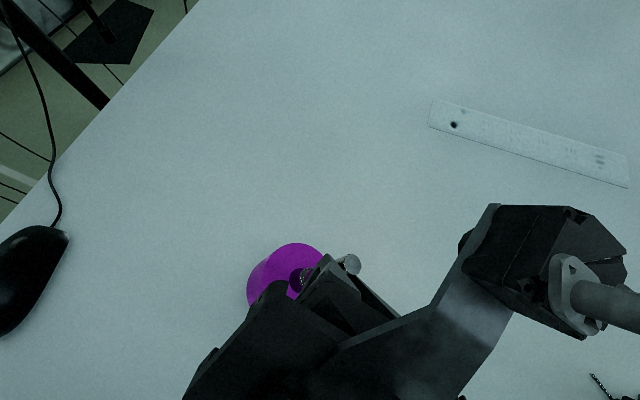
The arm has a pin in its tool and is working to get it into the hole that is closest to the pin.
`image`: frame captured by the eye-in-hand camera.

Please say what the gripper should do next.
Move the pin 1.7 mm toward the top of the picture and 1.7 mm away from the viewer. Then slide it straight in.
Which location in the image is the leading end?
(309, 279)
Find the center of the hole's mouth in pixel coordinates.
(300, 280)
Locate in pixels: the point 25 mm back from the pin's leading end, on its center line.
(323, 274)
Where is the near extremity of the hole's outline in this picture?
(289, 284)
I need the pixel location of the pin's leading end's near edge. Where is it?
(299, 283)
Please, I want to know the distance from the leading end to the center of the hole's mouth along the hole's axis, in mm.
20.3 mm
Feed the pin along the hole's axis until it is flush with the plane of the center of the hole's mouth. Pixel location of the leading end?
(299, 283)
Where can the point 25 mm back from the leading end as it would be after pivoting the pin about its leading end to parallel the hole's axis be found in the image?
(323, 274)
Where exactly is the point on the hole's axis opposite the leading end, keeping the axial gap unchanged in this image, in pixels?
(310, 276)
